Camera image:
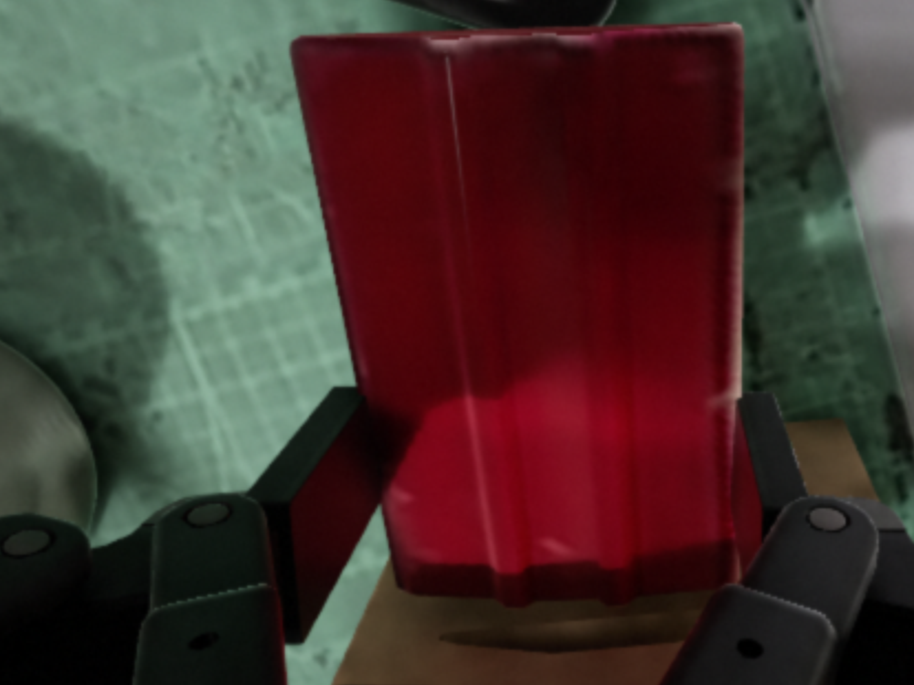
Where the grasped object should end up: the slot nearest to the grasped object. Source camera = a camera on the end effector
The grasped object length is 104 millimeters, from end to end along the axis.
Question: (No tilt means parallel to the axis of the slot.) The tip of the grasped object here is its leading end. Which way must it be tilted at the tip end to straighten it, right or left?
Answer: right
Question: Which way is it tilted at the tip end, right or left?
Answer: left
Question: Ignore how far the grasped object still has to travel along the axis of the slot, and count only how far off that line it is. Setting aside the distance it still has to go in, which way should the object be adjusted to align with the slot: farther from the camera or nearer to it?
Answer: Nearer
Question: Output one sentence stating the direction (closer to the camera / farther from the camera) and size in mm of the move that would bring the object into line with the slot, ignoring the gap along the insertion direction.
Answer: Move it 6.4 mm closer to the camera.
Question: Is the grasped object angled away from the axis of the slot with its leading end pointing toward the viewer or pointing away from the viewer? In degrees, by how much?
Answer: Away, 12°
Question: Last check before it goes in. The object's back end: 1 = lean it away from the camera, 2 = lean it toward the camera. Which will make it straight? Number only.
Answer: 1
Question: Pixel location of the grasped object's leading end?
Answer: [567, 597]
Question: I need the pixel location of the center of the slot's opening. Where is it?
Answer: [616, 632]
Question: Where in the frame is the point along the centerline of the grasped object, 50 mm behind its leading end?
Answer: [545, 367]
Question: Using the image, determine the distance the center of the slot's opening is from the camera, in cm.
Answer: 17.8 cm
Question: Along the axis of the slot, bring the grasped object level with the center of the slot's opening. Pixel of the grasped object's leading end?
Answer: [570, 616]
